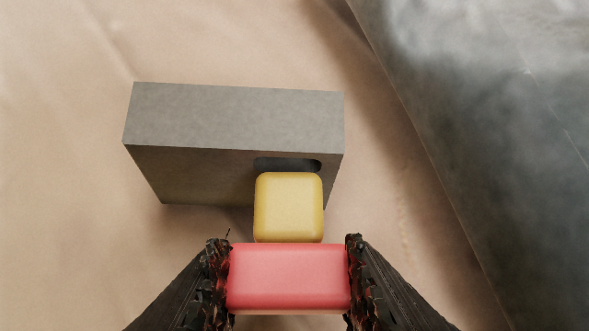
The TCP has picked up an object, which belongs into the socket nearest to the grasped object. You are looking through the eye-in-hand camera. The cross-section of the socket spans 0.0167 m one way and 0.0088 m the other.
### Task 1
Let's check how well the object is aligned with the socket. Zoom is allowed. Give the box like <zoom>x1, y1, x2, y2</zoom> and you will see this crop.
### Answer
<zoom>220, 111, 440, 331</zoom>
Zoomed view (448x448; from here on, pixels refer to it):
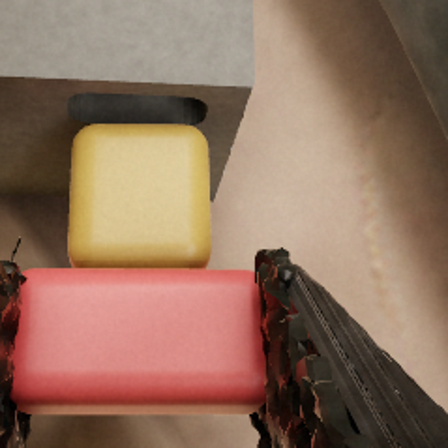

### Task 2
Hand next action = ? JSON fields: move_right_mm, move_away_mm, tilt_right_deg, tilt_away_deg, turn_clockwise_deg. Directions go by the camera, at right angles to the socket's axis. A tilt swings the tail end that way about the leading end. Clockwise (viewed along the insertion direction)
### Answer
{"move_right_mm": -0.5, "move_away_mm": -1.8, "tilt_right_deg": -2, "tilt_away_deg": 4, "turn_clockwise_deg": 2}

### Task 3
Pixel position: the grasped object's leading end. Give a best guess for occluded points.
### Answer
[140, 130]

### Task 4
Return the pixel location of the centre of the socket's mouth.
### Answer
[136, 110]

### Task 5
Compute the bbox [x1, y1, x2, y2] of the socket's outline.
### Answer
[66, 92, 207, 127]

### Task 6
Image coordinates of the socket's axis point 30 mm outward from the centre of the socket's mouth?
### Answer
[127, 369]

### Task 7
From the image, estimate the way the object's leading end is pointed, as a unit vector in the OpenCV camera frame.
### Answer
[-0.01, -0.88, 0.47]

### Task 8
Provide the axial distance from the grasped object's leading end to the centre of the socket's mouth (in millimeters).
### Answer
2 mm

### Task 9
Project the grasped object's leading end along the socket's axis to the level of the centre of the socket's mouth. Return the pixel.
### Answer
[140, 116]
